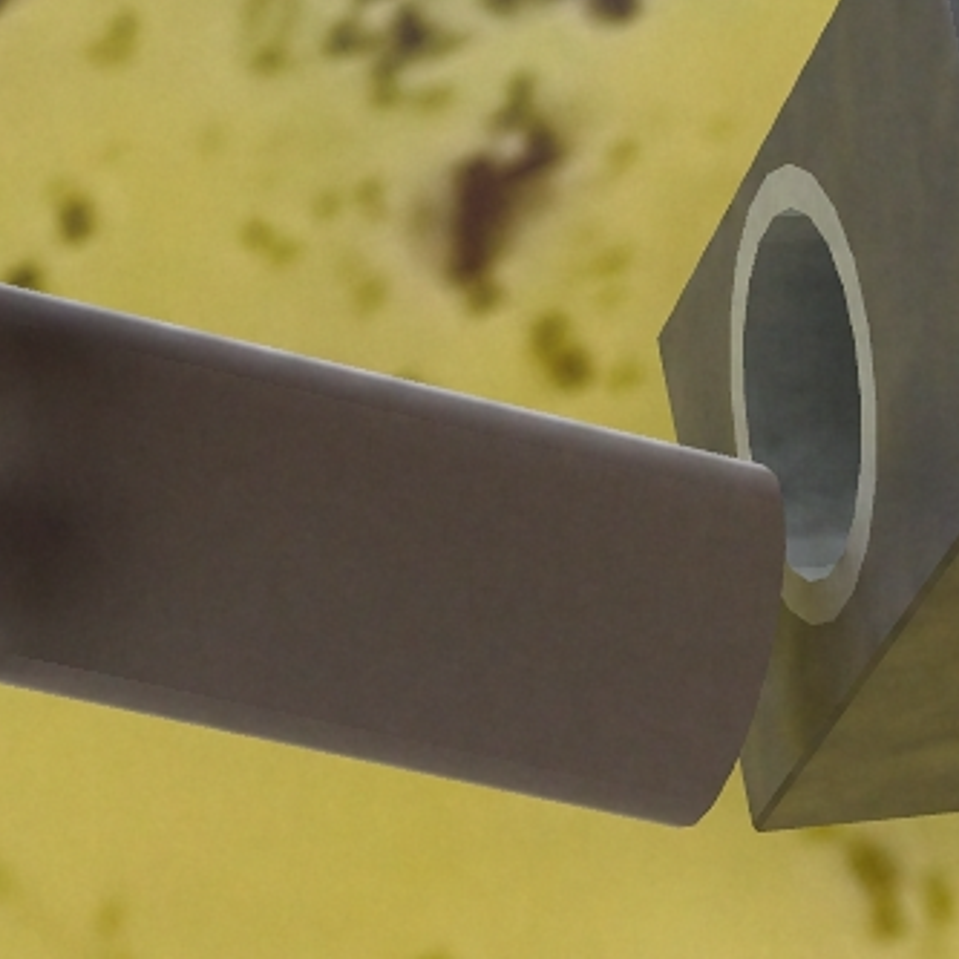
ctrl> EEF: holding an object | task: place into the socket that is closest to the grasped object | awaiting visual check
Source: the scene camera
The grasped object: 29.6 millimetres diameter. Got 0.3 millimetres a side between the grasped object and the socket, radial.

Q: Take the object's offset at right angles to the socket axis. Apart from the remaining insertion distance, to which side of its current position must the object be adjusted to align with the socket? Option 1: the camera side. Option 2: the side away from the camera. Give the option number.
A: 2

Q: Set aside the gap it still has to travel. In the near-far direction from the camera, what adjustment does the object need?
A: Move it farther from the camera.

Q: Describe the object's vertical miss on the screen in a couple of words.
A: Too far down

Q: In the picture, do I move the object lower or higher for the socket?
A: Move it higher in the picture.
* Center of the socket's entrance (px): (800, 394)
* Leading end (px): (721, 646)
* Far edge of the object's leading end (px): (672, 647)
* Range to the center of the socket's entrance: 41.0 cm
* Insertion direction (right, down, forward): [0.93, -0.06, 0.36]
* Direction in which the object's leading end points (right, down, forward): [0.92, 0.23, 0.31]

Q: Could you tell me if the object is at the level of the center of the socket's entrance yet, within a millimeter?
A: No
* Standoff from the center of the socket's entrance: 9 mm
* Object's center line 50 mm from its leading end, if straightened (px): (100, 699)
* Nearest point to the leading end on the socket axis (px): (697, 401)
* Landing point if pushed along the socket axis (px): (823, 637)
